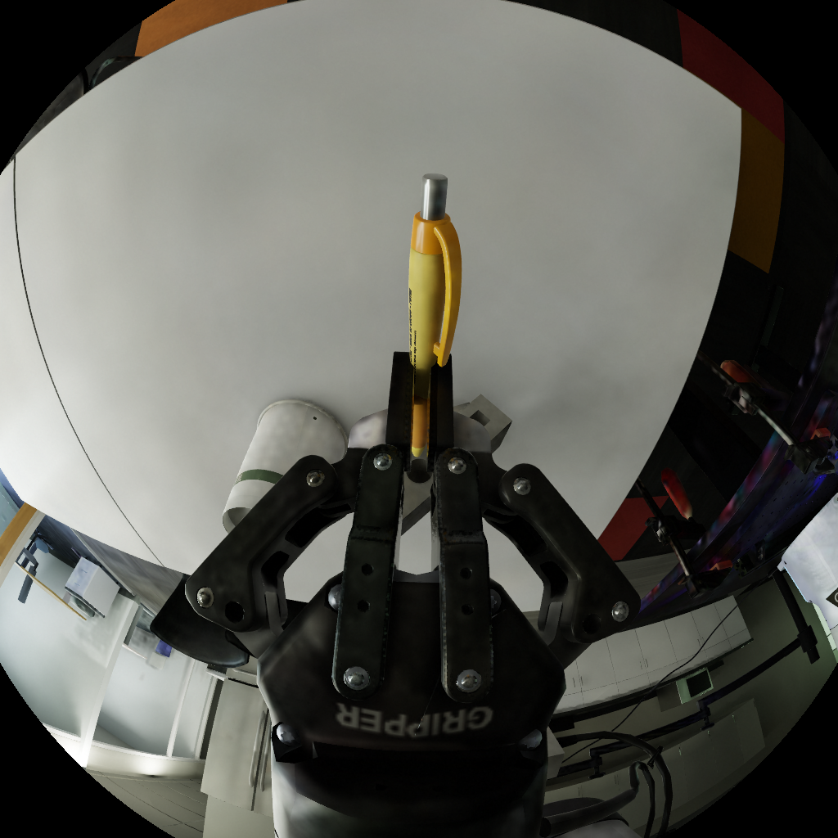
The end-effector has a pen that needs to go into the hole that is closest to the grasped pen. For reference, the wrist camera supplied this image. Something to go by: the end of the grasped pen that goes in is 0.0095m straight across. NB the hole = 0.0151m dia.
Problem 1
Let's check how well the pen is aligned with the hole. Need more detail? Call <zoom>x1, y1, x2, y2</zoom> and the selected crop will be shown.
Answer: <zoom>360, 400, 460, 500</zoom>
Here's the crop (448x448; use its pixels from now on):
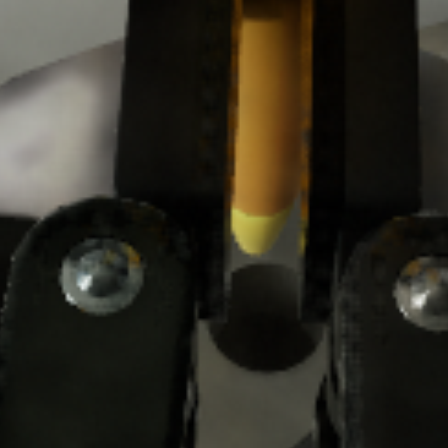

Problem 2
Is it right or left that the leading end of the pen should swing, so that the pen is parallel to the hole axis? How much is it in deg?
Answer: 1 degree right

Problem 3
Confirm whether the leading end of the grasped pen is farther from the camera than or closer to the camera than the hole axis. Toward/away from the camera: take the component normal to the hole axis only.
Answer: Farther

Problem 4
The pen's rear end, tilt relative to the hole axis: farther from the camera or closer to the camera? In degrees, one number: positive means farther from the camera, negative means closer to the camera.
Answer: 0
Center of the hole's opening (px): x=266, y=316
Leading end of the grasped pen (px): x=256, y=239
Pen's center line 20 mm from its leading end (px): x=261, y=159
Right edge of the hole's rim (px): x=326, y=319
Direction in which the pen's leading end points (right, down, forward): [-0.03, 0.52, 0.85]
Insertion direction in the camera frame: [-0.02, 0.52, 0.85]
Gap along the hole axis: 13.0 mm
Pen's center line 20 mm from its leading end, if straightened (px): x=259, y=160
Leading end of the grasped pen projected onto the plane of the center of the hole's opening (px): x=254, y=283
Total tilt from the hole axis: 1 degree
